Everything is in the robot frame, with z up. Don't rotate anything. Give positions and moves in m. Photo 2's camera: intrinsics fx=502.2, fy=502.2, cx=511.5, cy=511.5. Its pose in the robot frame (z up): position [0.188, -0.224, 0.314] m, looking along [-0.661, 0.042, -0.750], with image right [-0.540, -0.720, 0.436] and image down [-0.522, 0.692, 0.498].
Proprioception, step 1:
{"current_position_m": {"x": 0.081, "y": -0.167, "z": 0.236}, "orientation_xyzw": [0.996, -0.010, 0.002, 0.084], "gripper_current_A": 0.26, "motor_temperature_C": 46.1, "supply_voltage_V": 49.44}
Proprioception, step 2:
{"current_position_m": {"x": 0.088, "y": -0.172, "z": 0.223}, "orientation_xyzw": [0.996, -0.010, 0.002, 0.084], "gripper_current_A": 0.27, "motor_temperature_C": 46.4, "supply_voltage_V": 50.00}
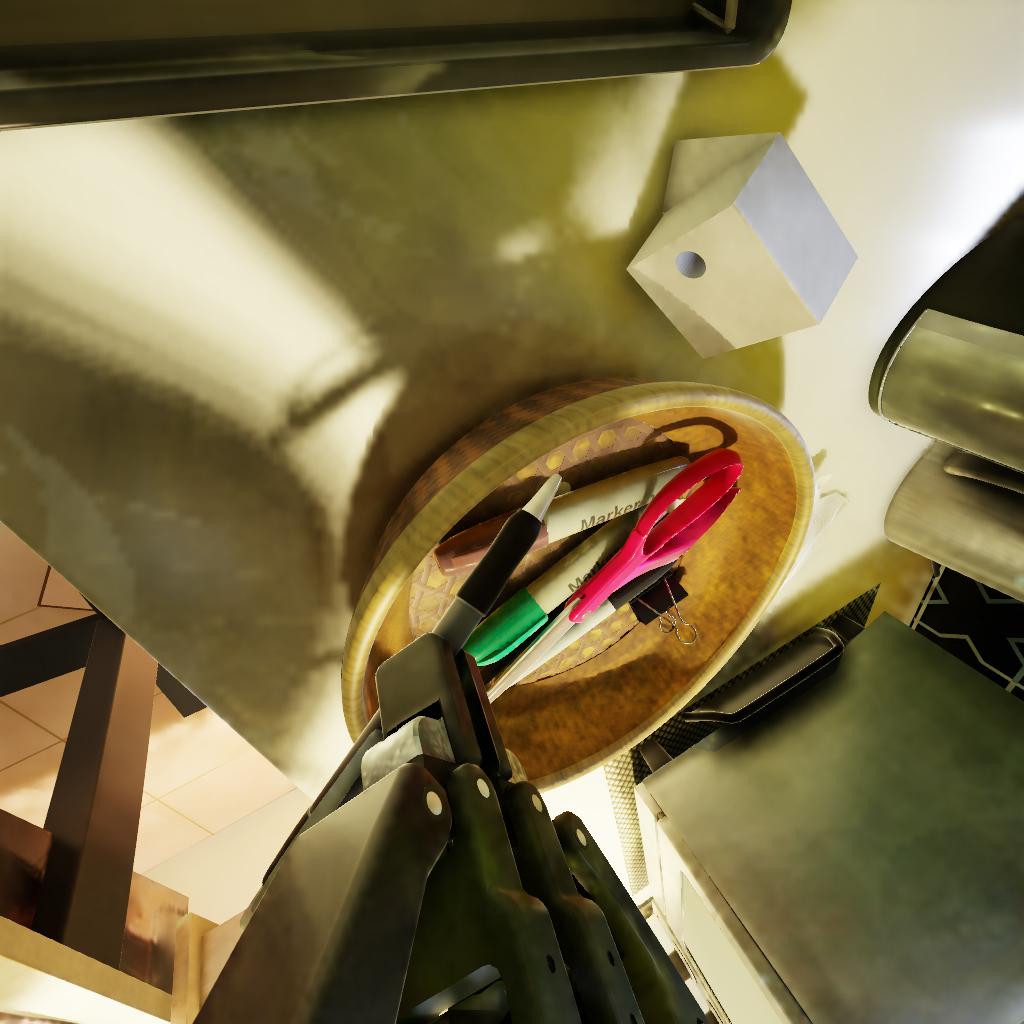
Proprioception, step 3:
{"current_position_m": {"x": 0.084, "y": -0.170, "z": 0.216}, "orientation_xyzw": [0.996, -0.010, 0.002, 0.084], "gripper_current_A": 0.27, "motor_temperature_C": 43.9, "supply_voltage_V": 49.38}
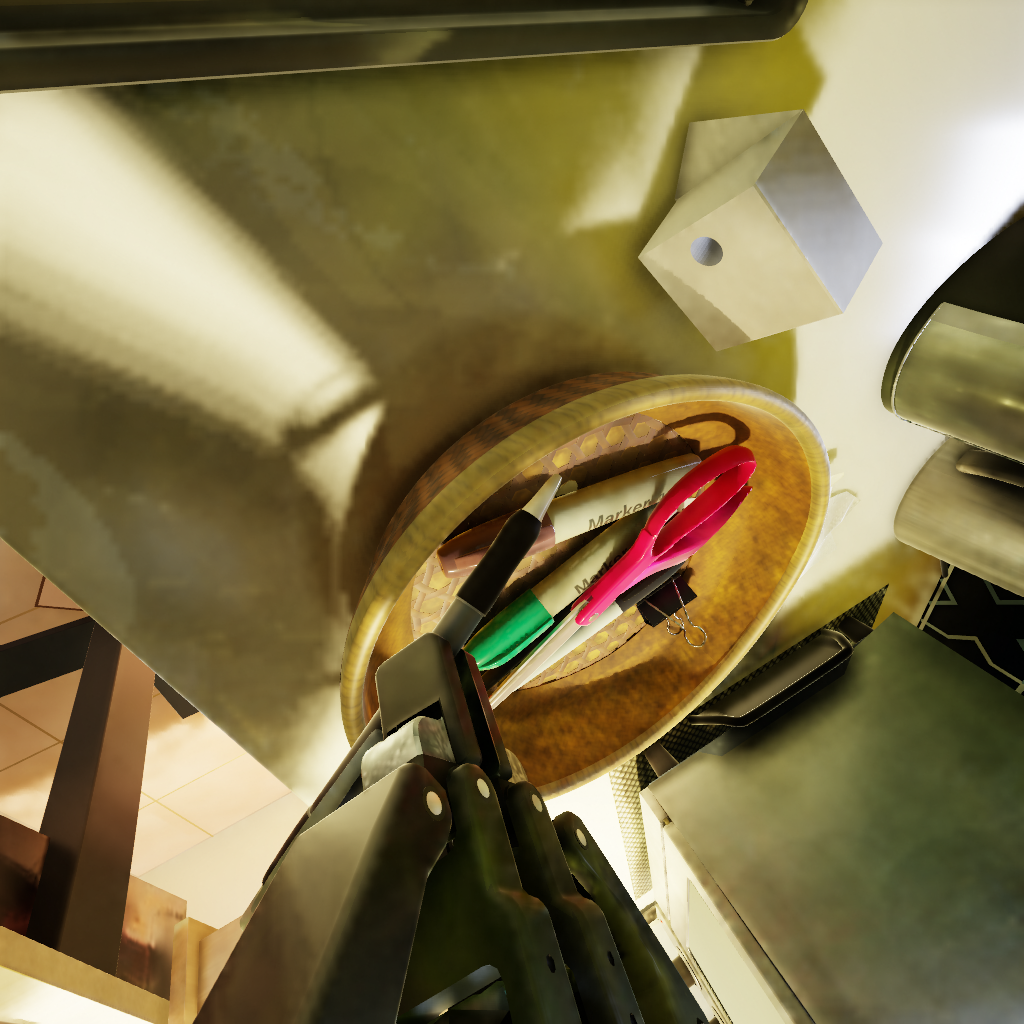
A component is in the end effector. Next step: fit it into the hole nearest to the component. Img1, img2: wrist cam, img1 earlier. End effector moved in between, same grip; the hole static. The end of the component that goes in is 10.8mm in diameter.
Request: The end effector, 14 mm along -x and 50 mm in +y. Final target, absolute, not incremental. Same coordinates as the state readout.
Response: {"x": 0.070, "y": -0.120, "z": 0.216}
